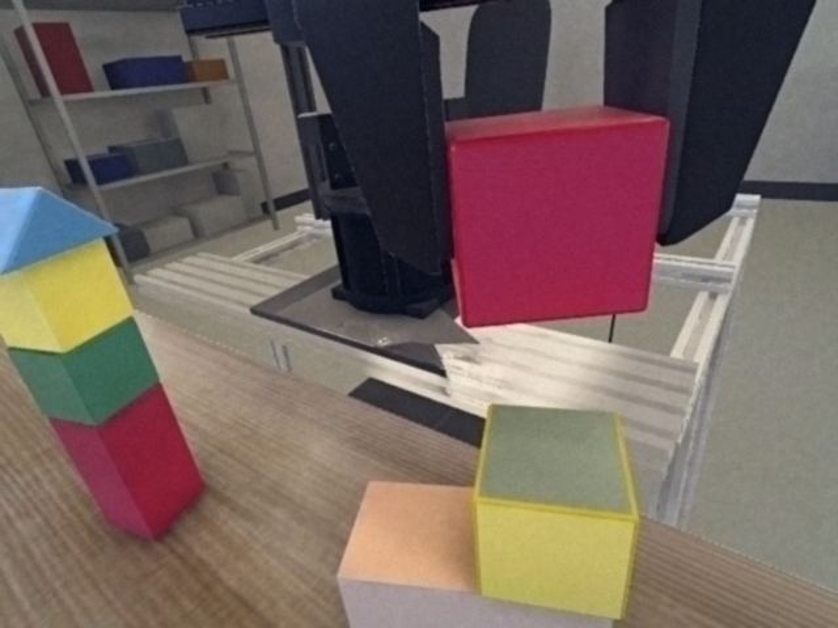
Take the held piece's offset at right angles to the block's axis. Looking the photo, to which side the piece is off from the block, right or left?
Left
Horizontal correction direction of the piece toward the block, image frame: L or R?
R
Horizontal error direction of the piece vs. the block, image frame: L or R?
L
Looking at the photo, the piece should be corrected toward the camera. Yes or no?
Yes
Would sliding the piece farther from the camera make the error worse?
Yes
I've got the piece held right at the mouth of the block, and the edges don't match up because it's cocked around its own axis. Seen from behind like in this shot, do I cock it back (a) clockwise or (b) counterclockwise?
a
